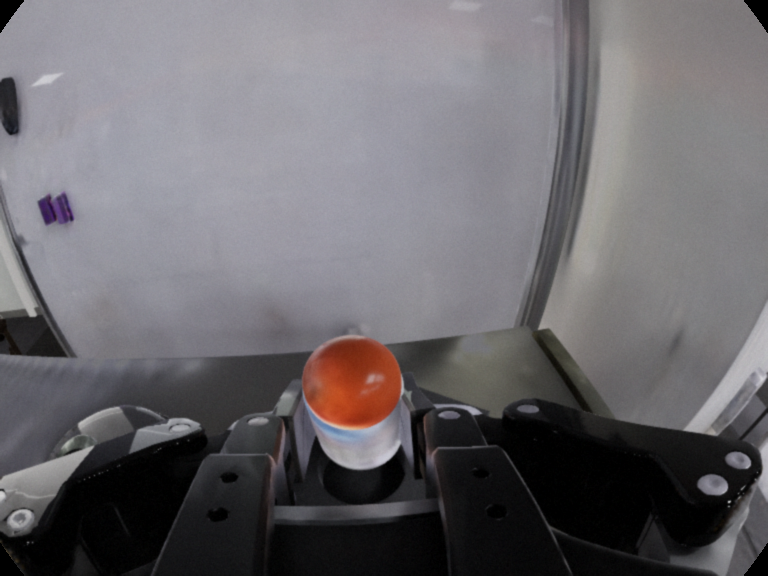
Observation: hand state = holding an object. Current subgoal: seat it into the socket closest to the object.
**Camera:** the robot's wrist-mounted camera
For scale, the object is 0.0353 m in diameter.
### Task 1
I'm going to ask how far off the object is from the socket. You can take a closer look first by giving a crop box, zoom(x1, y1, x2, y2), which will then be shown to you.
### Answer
zoom(190, 206, 560, 576)
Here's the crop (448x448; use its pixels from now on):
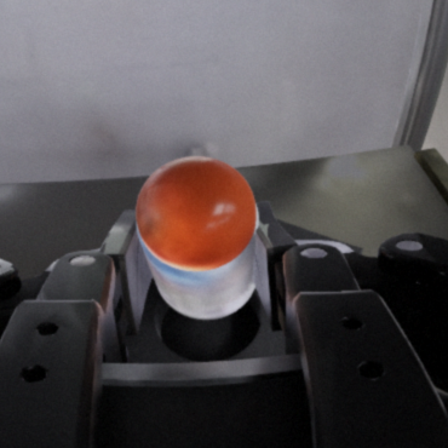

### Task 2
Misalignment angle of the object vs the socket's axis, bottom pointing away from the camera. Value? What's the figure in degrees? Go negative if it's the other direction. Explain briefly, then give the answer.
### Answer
If it were straight, the object would be seen about 33° from end-on
It's seen about 18° from end-on
Its tail end leans 33 - 18 = 15° closer to the camera, so its bottom points farther from the camera
Answer: +15

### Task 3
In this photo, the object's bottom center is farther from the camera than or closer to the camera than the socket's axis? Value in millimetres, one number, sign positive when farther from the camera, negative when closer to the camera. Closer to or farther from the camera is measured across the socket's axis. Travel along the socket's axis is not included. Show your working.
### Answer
Bottom at (206,272), socket at (207,313)
Gap along the axis ≈ 6.4 mm
Pushed straight in, it lands at (207,282)
Its miss has a component of 31.3 px farther from the camera
Scale that way ≈ 2.41 px/mm
Offset = 31.3 / 2.41 = 13.0 mm
Answer: +13.0

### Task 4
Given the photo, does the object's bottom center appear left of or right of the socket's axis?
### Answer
Right

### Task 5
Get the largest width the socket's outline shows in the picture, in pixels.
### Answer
107 px

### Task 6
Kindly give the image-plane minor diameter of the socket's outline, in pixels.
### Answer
91 px

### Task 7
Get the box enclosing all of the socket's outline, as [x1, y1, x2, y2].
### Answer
[154, 270, 261, 362]

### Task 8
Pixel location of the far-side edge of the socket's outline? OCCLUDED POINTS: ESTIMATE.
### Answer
(200,271)

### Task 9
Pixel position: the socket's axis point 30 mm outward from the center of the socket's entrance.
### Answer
(199,266)

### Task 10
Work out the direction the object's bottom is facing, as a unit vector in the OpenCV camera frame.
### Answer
[-0.01, 0.69, 0.72]

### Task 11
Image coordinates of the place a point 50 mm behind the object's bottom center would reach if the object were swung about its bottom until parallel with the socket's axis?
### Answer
(192,166)

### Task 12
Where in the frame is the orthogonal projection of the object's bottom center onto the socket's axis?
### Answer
(205,305)
